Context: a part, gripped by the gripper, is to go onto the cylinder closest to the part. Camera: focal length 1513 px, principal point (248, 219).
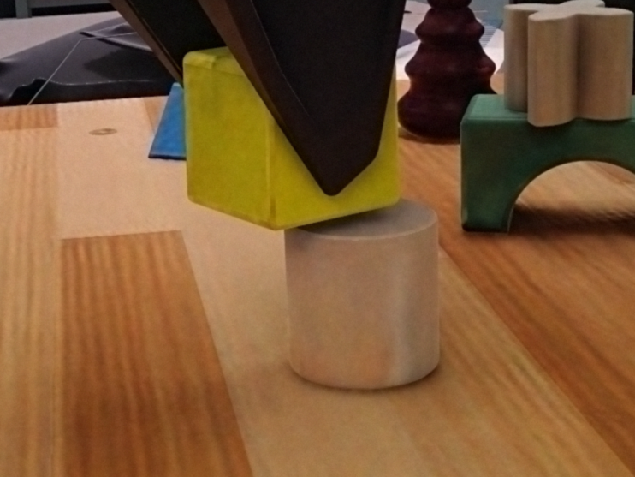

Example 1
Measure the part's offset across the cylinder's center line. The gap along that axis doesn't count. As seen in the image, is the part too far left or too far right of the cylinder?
Too far left
